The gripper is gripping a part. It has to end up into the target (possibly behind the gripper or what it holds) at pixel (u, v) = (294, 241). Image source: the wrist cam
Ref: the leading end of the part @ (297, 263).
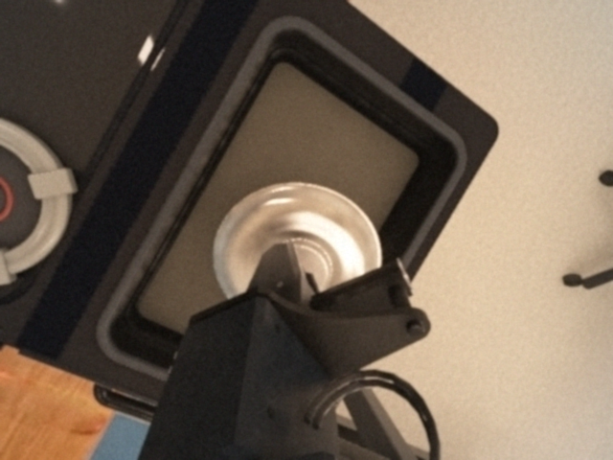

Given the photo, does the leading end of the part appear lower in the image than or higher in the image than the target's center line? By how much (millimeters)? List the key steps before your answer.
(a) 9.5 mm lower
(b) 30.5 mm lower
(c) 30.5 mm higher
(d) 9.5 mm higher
Leading end at (297, 263), target at (294, 241)
Gap along the axis ≈ 15.7 mm
Pushed straight in, it lands at (292, 256)
Its miss has a component of 15.1 px toward the bottom of the picture
Scale that way ≈ 1.59 px/mm
Offset = 15.1 / 1.59 = 9.5 mm
Final answer: a
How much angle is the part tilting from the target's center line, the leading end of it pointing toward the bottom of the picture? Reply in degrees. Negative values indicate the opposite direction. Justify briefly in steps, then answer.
Leading end at (297, 263)
10 mm back along its center line: (296, 272)
If it were straight, that would be at (300, 267)
The difference has a component of 4.4 px toward the bottom of the picture
At about 1.77 px/mm, that's 4.4 / 1.77 = 2.5 mm
Its rear end leans asin(2.5 / 10) = 14° that way, so its leading end points toward the top of the picture
Final answer: -14
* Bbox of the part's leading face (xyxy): [214, 182, 381, 329]
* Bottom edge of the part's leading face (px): (298, 329)
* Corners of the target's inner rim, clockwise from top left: (283, 13), (468, 151), (303, 427), (96, 344)
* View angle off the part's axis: 29 degrees
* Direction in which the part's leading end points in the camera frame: [0.02, -0.40, 0.91]
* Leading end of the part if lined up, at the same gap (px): (299, 246)
